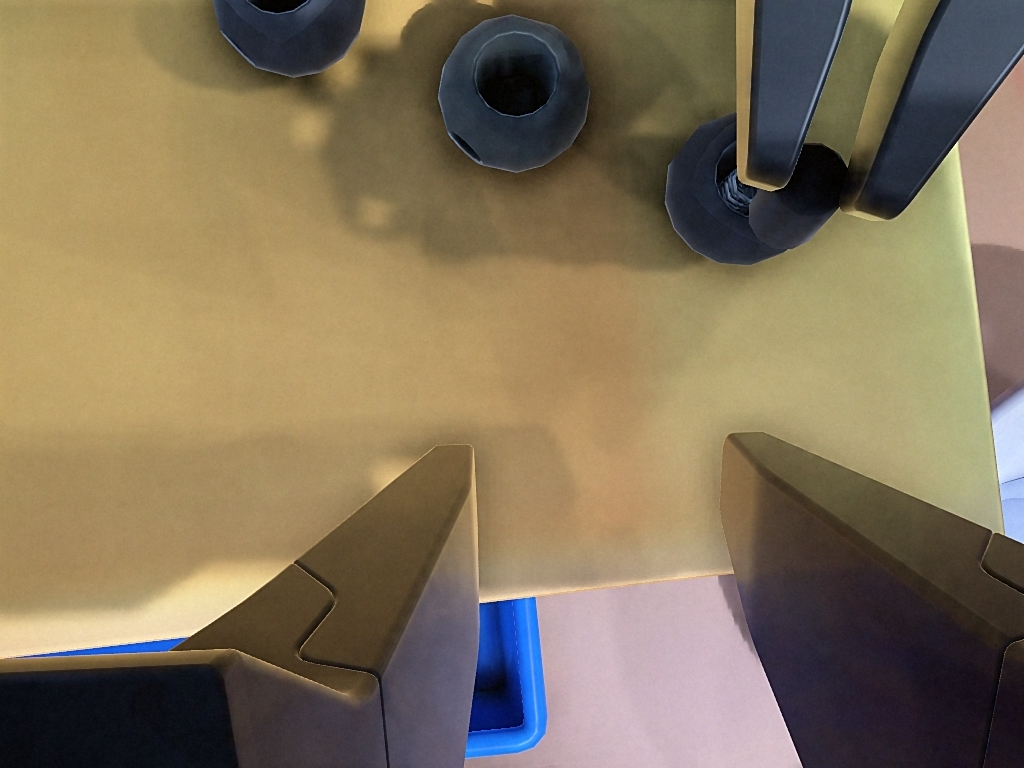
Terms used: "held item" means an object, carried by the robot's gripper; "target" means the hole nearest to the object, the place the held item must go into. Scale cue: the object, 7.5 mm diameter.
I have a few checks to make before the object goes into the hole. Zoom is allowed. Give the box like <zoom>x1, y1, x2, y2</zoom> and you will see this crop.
<zoom>610, 40, 910, 340</zoom>
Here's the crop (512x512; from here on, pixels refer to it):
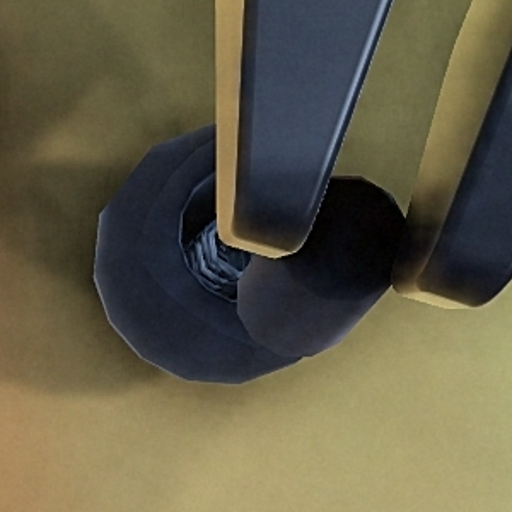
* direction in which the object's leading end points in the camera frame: [0.03, 0.14, 0.99]
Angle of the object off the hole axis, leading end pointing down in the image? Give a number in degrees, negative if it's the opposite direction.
7
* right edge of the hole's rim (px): (319, 232)
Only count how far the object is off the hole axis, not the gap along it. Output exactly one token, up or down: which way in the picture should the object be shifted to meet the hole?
up
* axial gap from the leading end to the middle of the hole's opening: 2.7 mm
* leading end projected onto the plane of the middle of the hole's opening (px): (282, 309)
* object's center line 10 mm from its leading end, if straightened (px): (344, 270)
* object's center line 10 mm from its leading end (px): (333, 250)
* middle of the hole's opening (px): (250, 232)
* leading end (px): (294, 301)
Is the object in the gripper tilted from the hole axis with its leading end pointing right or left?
right
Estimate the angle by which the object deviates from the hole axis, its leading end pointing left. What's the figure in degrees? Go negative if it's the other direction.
-4
